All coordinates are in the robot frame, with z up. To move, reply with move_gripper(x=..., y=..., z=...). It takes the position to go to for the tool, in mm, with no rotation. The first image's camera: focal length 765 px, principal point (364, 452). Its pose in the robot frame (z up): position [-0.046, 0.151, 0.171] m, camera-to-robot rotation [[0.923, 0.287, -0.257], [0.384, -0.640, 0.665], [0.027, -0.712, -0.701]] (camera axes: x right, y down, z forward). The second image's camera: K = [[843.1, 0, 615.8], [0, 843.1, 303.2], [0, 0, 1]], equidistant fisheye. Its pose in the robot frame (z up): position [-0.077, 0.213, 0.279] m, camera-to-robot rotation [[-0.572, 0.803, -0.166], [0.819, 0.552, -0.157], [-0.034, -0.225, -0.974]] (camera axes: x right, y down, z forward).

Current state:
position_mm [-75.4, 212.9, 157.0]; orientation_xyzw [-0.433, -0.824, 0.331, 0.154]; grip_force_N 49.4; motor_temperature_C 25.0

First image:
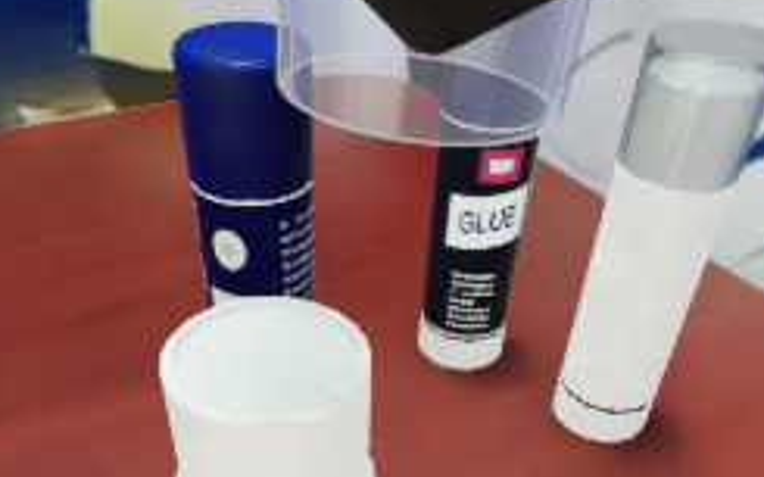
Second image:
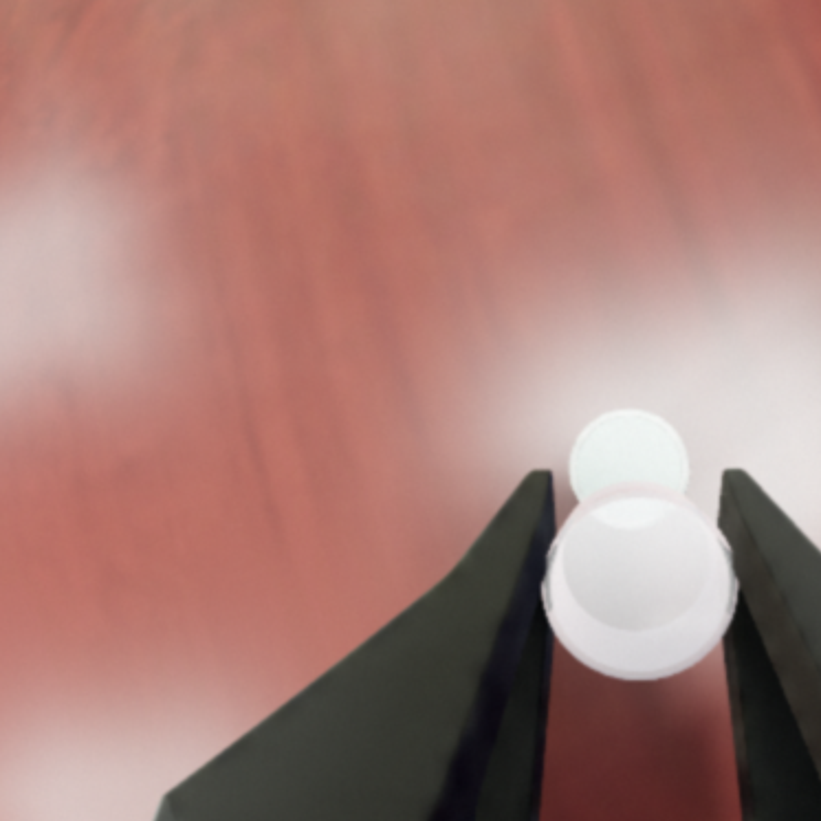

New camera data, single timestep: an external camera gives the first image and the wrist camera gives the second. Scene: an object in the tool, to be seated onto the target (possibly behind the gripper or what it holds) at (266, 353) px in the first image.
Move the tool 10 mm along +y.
move_gripper(x=-75.4, y=222.9, z=157.0)
